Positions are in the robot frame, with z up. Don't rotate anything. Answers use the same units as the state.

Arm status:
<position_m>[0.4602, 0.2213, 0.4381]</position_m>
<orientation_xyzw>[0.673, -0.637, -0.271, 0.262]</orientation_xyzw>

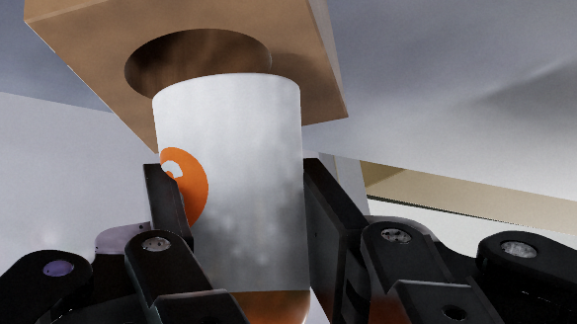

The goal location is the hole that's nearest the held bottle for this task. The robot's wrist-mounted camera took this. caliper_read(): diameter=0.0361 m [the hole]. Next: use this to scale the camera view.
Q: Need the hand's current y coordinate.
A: 0.2213 m
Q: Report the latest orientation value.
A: [0.673, -0.637, -0.271, 0.262]
